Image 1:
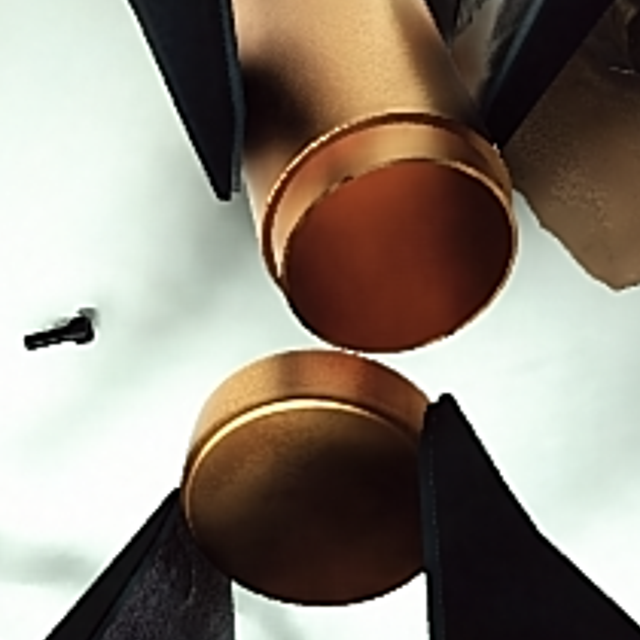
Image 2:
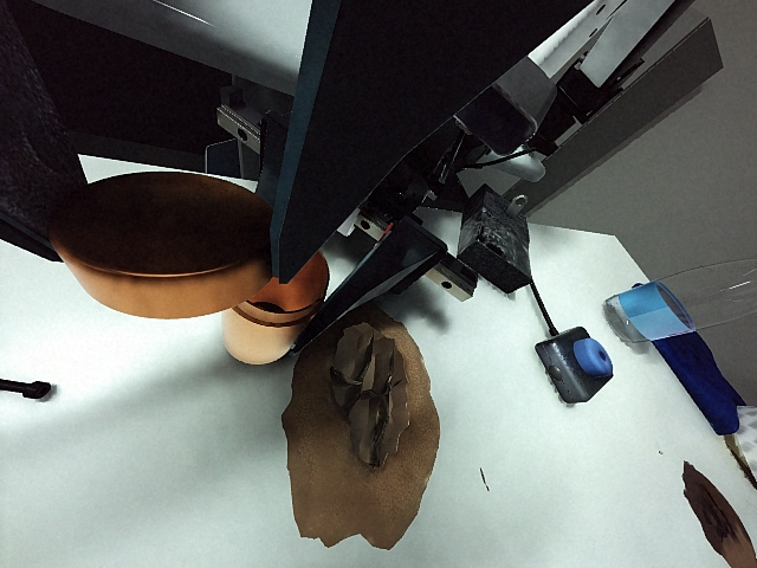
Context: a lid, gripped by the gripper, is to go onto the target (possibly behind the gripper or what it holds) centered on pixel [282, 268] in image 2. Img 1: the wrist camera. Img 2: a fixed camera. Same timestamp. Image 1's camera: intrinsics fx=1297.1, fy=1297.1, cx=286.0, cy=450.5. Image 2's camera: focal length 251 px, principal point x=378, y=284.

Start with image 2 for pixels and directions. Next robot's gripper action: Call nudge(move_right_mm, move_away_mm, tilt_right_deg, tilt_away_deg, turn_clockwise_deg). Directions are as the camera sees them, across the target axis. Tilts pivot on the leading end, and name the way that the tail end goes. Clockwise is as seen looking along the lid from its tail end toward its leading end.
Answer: nudge(20.2, 9.0, 7, -14, 0)
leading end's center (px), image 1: x=320, y=459
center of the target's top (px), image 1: x=400, y=262
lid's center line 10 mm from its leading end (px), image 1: x=315, y=509
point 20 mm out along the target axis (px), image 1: x=437, y=366
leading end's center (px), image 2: x=193, y=255
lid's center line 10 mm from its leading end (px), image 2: x=183, y=215
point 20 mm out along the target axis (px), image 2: x=296, y=228
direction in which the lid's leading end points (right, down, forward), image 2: [-0.31, 0.67, 0.67]
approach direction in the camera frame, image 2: [-0.46, 0.46, 0.76]
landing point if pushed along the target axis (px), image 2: x=198, y=287
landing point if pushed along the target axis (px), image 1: x=301, y=380
